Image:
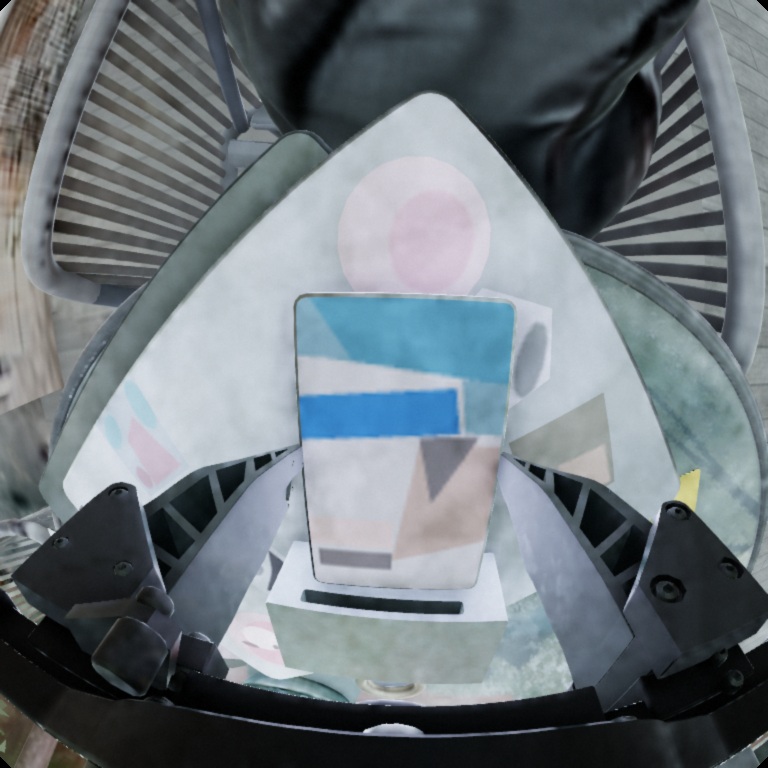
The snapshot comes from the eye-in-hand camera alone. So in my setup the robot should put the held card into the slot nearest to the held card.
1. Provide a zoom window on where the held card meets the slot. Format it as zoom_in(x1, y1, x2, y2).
zoom_in(190, 210, 650, 670)
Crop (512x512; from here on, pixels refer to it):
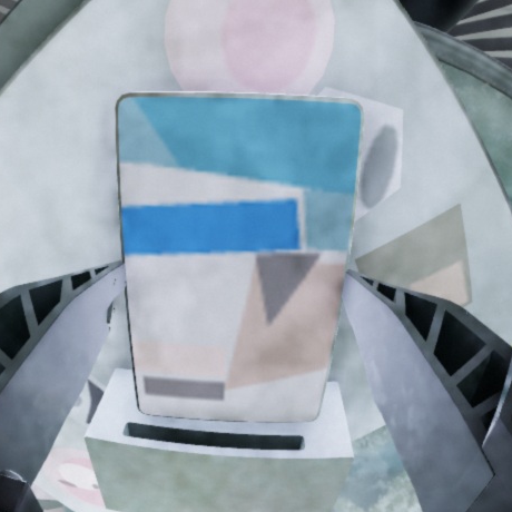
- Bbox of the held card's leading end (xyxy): [139, 403, 315, 423]
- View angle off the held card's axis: 43 degrees
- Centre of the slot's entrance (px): (213, 439)
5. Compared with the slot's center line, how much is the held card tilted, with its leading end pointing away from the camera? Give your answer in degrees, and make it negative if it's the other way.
-1
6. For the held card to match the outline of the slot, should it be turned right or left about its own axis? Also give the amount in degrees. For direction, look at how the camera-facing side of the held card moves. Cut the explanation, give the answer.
Left, 2 degrees
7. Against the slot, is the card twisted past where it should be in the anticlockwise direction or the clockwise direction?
anticlockwise
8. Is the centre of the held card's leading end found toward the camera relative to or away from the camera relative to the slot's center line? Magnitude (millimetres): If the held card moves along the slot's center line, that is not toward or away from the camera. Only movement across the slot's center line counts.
Away, 5.9 mm
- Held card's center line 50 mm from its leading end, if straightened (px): (234, 299)
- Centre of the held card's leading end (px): (227, 416)
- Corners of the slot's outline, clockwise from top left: (126, 421), (303, 435), (305, 450), (121, 435)
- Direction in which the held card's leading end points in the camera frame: [-0.02, 0.96, 0.27]
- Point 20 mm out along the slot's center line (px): (214, 401)
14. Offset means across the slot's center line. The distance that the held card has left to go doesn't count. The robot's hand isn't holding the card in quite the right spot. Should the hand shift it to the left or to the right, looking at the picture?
It should shift it to the left.
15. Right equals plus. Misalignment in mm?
4.8 mm
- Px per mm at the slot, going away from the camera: 2.1
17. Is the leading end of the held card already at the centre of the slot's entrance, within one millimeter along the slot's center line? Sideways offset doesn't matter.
No
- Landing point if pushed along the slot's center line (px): (227, 427)
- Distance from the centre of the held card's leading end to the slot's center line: 7.6 mm
